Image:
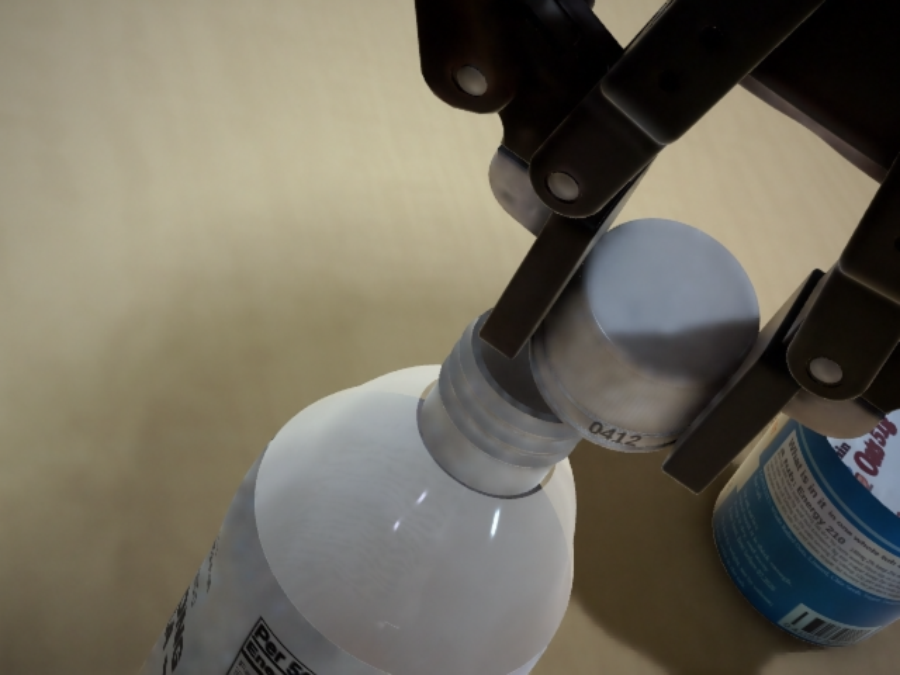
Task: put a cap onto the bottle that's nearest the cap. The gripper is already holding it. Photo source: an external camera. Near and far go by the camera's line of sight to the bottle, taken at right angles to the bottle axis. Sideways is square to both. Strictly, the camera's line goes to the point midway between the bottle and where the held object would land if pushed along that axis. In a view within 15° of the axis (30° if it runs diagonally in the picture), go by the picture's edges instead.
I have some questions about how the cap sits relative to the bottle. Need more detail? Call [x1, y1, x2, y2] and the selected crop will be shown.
[400, 160, 860, 620]
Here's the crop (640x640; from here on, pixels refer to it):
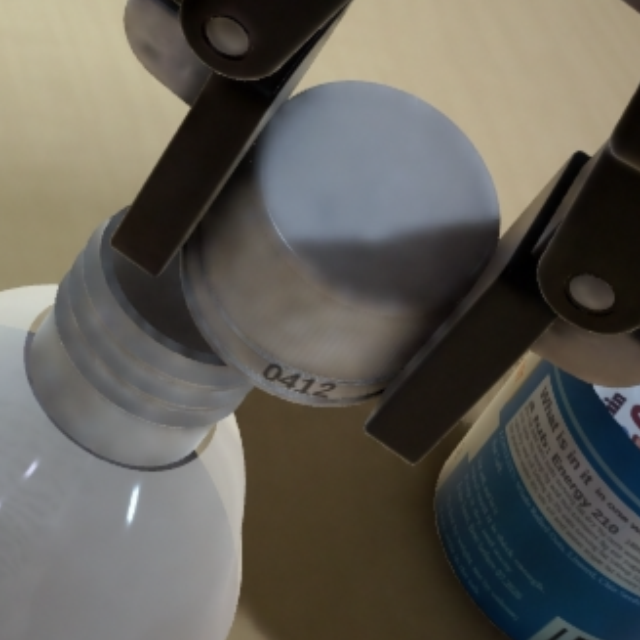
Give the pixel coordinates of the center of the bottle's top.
[195, 280]
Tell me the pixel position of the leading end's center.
[307, 283]
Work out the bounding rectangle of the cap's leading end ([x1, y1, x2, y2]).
[179, 165, 433, 408]
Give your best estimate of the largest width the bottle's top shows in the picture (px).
210 px
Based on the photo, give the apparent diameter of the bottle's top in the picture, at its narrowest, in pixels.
139 px
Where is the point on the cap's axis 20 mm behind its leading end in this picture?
[369, 204]
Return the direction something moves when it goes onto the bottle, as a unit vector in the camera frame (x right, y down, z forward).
[-0.40, 0.61, 0.68]
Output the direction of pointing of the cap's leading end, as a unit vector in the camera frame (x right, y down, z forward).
[-0.25, 0.46, 0.85]
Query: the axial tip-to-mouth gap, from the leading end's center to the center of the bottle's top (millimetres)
5 mm
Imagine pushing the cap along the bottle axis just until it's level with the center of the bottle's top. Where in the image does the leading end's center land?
[288, 307]
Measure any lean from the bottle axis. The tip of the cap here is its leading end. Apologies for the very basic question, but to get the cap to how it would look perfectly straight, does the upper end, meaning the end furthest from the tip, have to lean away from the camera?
Yes
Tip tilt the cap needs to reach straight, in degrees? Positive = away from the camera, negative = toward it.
-16.0°
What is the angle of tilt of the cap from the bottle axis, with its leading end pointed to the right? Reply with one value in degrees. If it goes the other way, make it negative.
+0.5
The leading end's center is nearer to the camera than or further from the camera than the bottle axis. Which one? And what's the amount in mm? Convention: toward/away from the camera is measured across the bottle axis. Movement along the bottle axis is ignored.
Further, 6 mm
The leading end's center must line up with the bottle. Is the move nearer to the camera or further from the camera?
Nearer
